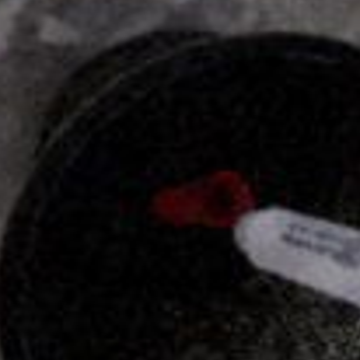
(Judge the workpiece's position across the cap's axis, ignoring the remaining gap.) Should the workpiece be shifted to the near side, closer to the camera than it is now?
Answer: No

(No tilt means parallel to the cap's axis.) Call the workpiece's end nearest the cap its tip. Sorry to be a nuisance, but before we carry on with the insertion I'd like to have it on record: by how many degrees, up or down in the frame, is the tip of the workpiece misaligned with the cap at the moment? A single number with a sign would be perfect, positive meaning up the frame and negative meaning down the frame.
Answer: +13°

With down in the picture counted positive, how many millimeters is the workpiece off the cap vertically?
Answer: 7.0 mm
